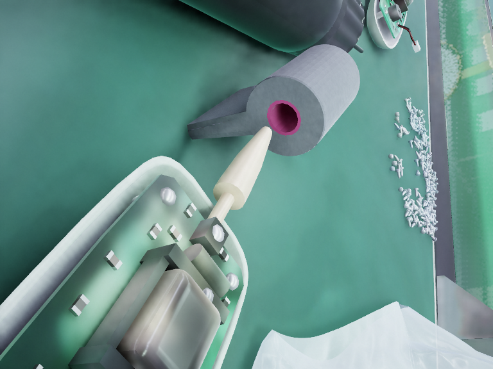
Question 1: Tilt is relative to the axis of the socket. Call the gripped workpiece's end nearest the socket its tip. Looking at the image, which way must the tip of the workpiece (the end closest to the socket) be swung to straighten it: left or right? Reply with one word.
right
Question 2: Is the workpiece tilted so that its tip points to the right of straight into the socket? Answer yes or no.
no
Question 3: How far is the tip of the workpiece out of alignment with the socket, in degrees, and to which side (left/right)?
6 degrees, left
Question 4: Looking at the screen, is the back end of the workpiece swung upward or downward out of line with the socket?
downward
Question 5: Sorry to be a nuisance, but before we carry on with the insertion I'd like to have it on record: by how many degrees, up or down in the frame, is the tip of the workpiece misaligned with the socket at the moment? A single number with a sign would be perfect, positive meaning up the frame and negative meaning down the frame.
+8°
